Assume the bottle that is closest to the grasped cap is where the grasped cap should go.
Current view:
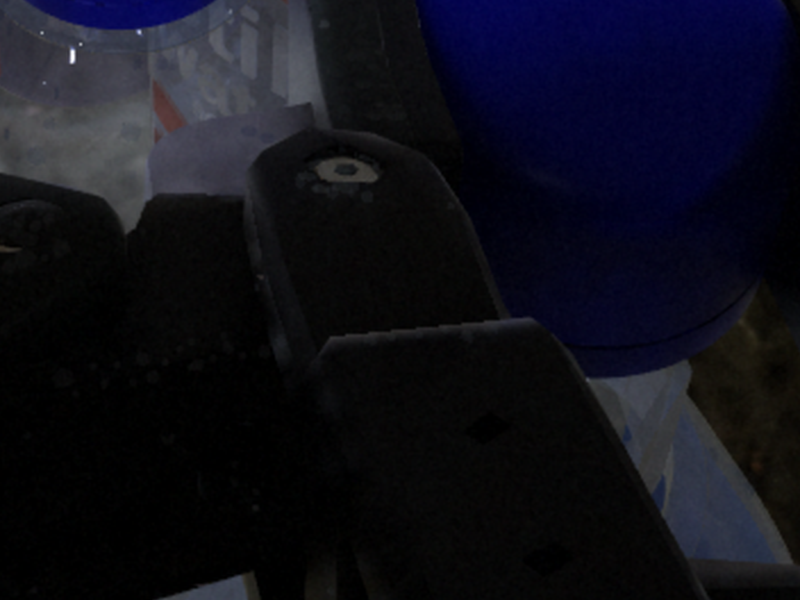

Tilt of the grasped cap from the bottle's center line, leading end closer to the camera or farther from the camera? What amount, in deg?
farther, 0.1°
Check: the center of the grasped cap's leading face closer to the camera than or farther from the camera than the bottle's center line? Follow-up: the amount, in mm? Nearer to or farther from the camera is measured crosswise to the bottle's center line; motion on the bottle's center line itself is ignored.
closer, 3.3 mm
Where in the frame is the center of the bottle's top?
(547, 345)
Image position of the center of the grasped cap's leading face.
(572, 210)
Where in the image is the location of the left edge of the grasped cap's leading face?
(383, 167)
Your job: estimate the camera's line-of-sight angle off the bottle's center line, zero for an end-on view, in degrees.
33.5°
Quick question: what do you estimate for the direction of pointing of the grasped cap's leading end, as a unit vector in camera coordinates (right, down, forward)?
[-0.03, 0.73, 0.68]
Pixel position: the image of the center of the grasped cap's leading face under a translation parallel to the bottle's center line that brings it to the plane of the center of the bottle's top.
(540, 378)
